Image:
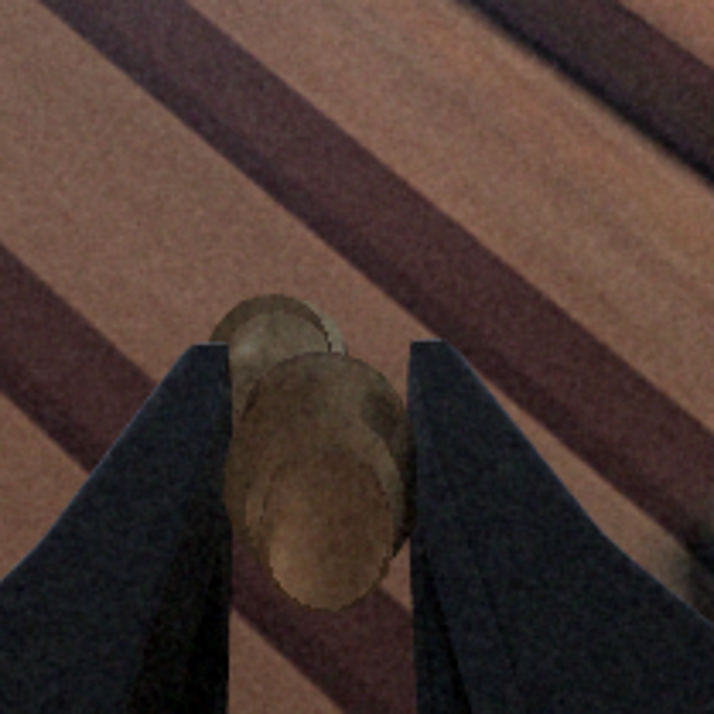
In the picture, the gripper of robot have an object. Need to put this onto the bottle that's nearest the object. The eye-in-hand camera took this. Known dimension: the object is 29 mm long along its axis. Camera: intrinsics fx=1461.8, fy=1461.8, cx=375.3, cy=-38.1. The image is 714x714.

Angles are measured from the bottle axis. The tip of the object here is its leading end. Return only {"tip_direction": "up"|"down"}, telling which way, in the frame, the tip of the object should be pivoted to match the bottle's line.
{"tip_direction": "down"}
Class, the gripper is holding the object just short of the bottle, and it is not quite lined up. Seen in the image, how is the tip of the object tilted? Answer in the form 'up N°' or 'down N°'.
up 15.6°
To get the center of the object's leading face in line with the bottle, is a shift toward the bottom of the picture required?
no
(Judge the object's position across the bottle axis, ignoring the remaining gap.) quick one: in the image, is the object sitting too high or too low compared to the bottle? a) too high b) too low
b
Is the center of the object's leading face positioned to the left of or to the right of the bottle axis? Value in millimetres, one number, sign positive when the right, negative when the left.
+4.8
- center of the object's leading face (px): (322, 442)
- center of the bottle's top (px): (270, 355)
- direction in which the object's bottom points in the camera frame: [-0.04, 0.11, 0.99]
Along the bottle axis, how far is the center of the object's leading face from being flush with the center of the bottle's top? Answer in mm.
Can't tell exactly when looking along the axis: about 3 to 17 mm. A side view would settle it.
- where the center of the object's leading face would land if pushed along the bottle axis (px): (325, 451)
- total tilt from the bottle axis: 15.7°
